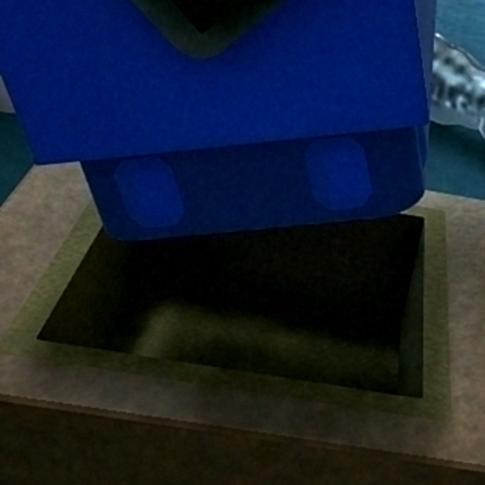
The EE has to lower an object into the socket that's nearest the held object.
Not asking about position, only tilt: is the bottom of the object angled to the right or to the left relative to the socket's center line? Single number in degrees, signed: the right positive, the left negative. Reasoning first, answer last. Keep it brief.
Bottom at [281, 155]
20 mm back along its center line: [258, 56]
If it were straight, that would be at [293, 56]
The difference has a component of 34.6 px to the left
At about 5.55 px/mm, that's 34.6 / 5.55 = 6.2 mm
Its rear end leans asin(6.2 / 20) = 18° that way, so its bottom points to the right
Answer: 18

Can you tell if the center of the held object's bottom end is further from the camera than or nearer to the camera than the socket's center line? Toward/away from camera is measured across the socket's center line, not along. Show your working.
Bottom at [281, 155], socket at [261, 268]
Gap along the axis ≈ 23.2 mm
Pushed straight in, it lands at [270, 255]
Its miss has a component of 13.9 px further from the camera
Scale that way ≈ 2.58 px/mm
Offset = 13.9 / 2.58 = 5.4 mm
Answer: further

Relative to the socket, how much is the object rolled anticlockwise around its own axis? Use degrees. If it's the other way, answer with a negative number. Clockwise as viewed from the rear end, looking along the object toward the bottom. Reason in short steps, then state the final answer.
Across its bottom, its midline runs from [139, 169] to [428, 140]
Matched to the socket, that would run from [138, 171] to [428, 138]
So it's rolled about 1° clockwise
Answer: -1
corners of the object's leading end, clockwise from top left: [175, 110], [432, 82], [424, 214], [93, 246]
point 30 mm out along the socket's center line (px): [276, 133]
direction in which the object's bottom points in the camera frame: [0.13, 0.80, 0.58]
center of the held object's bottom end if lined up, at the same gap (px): [272, 166]
